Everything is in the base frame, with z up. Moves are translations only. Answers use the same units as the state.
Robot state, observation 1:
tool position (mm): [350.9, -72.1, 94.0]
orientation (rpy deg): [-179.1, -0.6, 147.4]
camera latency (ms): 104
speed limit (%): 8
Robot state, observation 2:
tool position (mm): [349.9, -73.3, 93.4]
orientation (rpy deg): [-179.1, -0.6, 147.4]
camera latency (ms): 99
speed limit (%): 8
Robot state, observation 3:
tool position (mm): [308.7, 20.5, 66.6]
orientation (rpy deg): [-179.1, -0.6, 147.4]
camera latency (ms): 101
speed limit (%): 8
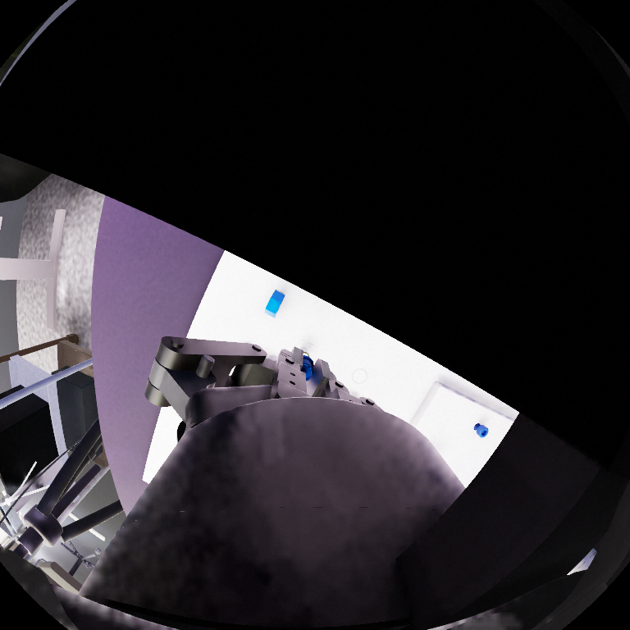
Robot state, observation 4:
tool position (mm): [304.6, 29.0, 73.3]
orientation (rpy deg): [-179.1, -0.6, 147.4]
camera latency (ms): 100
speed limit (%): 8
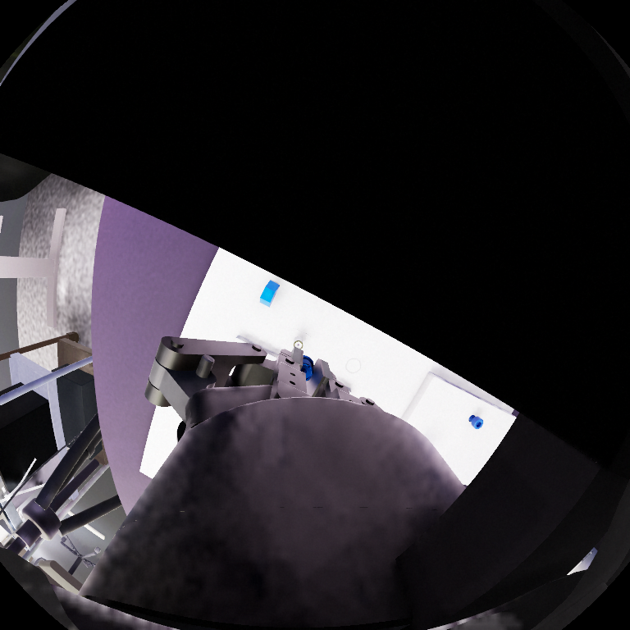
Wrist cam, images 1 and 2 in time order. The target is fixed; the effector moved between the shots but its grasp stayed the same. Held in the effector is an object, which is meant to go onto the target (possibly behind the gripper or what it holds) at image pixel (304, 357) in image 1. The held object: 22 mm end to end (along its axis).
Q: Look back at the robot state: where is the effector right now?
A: [304.6, 29.0, 73.3]
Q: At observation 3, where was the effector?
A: [308.7, 20.5, 66.6]
